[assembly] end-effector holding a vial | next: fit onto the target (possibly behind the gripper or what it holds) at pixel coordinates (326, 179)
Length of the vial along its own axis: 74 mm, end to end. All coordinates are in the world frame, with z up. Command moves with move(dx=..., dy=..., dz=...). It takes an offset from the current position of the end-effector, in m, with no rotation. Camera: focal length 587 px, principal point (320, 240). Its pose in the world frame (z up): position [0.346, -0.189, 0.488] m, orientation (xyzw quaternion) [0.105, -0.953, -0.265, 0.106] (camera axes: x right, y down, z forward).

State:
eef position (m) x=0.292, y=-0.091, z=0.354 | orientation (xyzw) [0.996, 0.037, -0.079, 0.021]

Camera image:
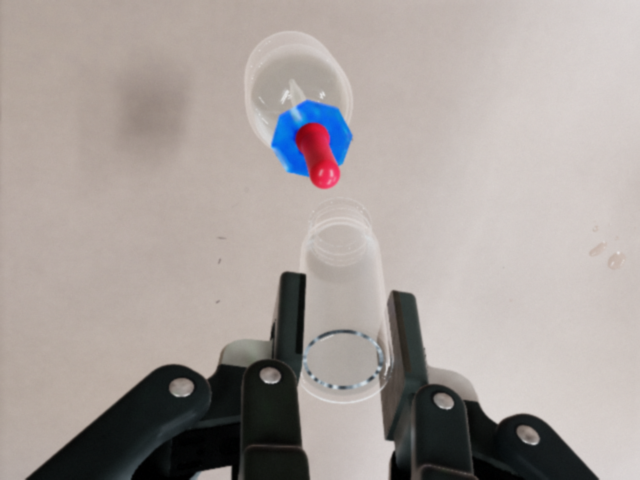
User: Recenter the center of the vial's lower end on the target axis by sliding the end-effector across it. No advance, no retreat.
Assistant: move(dx=0.002, dy=-0.004, dz=0.000)
